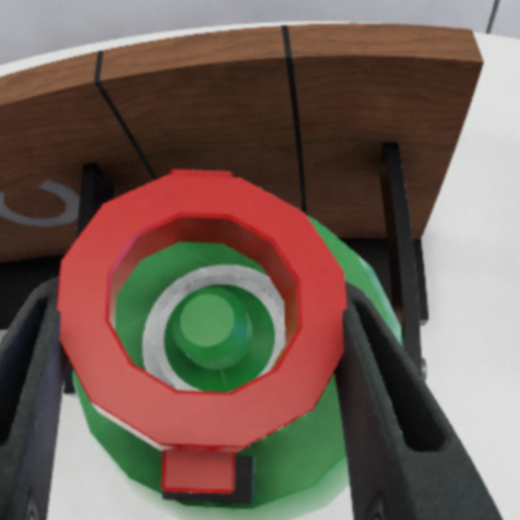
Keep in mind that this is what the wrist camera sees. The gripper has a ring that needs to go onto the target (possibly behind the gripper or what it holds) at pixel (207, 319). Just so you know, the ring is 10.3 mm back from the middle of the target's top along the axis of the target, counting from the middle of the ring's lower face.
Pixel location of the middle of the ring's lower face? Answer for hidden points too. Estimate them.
(200, 319)
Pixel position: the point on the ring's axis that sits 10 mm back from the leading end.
(203, 304)
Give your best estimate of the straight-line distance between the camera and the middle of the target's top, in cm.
13.7 cm
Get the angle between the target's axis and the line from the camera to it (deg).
20
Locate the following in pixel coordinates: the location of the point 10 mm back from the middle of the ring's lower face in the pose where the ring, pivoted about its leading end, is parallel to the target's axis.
(191, 306)
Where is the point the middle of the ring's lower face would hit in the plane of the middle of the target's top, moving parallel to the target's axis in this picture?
(209, 331)
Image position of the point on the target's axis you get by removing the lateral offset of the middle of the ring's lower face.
(199, 307)
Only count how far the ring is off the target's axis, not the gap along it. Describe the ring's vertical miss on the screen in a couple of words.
Too far down
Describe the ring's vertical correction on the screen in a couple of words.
Move it up
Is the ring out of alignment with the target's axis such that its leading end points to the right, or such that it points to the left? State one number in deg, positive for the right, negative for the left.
-15
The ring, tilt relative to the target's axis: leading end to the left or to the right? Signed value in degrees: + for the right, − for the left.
-15
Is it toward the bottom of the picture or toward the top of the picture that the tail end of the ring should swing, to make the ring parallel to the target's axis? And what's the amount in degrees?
2° down
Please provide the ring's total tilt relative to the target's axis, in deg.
16
